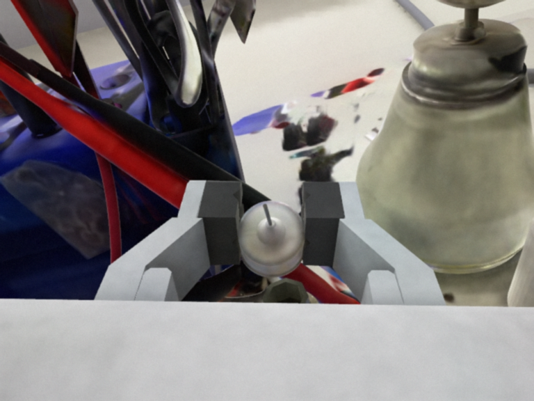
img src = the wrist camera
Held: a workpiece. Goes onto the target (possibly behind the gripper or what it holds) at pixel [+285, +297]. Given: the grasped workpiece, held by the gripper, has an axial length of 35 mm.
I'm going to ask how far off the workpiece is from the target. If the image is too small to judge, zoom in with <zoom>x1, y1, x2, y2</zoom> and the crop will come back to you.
<zoom>160, 80, 450, 370</zoom>
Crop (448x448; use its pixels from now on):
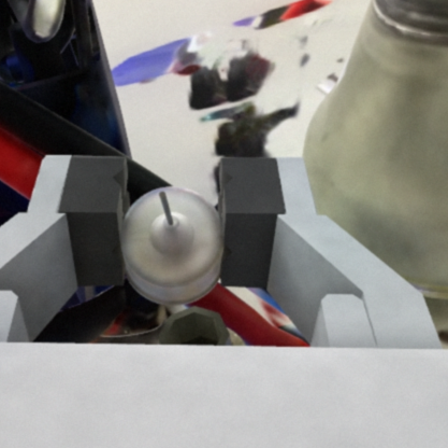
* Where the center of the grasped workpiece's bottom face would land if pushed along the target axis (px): x=185, y=298
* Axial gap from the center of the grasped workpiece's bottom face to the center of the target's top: 14.0 mm
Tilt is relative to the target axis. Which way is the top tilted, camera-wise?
Toward the camera.
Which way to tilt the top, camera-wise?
Away from the camera.
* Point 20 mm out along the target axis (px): x=175, y=268
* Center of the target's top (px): x=193, y=335
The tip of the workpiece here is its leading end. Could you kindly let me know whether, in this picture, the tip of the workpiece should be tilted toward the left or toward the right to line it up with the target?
The tip should be tilted toward the right.
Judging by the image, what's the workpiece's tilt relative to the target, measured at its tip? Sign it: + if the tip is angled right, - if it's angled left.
-2.4°
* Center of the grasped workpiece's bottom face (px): x=173, y=252
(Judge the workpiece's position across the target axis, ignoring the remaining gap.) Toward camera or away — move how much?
9.0 mm toward the camera.
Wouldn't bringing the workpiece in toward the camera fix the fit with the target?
Yes
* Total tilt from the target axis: 29.0°
